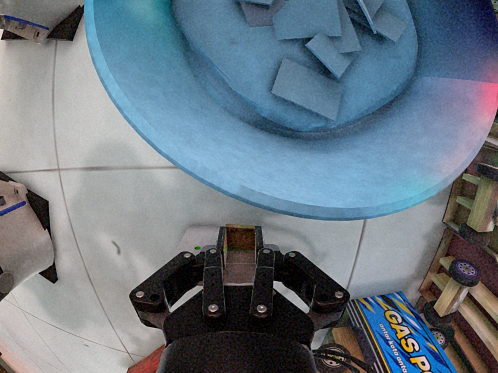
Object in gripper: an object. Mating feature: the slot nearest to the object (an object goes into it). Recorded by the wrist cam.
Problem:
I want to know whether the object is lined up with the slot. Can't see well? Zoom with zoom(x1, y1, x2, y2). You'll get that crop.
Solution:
zoom(180, 190, 280, 290)
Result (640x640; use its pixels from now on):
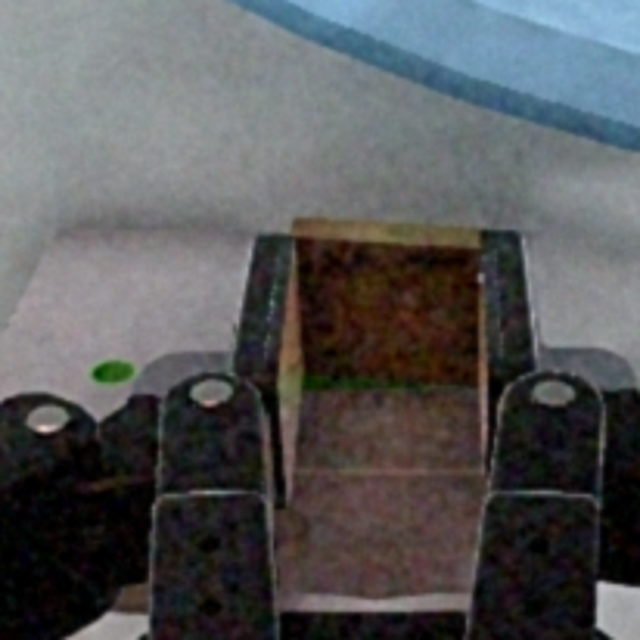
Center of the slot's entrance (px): (395, 376)
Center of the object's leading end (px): (392, 370)
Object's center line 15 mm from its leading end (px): (391, 286)
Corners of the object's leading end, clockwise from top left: (302, 353), (488, 366), (485, 388), (295, 374)
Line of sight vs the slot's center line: 57 degrees
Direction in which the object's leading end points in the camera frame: [0.00, 0.93, 0.36]
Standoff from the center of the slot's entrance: 1 mm
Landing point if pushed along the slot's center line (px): (392, 376)
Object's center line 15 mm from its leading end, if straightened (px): (389, 282)
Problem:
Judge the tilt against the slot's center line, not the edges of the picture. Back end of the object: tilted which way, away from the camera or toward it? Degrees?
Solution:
Toward the camera, 4°
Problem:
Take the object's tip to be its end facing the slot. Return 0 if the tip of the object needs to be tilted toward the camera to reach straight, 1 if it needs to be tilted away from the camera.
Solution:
0
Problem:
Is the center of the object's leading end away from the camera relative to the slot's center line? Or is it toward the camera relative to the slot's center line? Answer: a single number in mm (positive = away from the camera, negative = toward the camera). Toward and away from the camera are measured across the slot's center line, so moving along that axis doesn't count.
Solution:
0
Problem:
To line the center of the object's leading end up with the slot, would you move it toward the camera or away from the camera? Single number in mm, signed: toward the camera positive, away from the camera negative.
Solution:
0
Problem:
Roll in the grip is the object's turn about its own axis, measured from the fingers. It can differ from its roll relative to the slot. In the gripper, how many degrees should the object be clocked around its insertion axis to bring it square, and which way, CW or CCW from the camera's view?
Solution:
7° CCW
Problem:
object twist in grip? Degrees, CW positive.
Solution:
+7°
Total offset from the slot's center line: 0 mm
